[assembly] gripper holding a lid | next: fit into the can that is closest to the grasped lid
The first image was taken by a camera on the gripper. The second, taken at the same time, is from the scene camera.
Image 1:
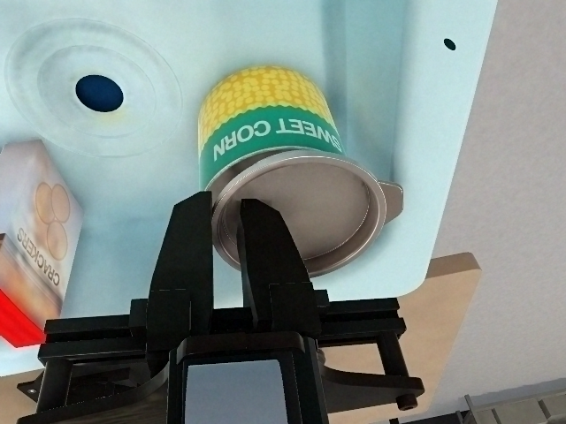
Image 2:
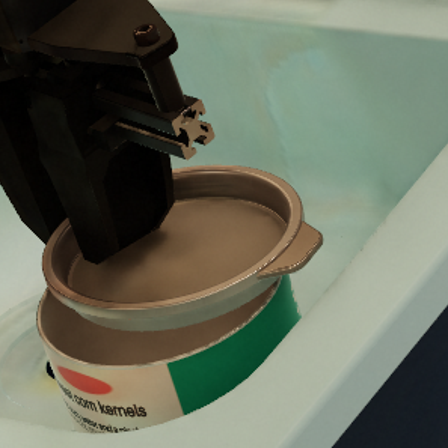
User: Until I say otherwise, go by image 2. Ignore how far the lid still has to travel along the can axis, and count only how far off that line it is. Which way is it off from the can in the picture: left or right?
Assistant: Right

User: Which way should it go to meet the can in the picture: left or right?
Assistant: Left

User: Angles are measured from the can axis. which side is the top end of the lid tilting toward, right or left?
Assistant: right

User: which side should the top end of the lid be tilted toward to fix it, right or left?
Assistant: left

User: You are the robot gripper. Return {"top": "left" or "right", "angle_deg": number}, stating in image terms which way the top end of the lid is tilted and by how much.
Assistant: {"top": "right", "angle_deg": 2}

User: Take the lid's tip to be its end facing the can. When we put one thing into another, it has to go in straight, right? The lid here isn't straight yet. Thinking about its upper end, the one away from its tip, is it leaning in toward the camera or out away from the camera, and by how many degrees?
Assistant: Out away from the camera, 3 degrees.

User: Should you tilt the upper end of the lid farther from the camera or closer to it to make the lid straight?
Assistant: closer

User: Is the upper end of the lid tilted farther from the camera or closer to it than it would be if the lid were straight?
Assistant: farther

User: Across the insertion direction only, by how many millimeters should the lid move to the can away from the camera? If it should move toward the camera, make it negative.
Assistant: +1.4 mm

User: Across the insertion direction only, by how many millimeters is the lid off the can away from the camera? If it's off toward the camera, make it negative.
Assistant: -1.4 mm
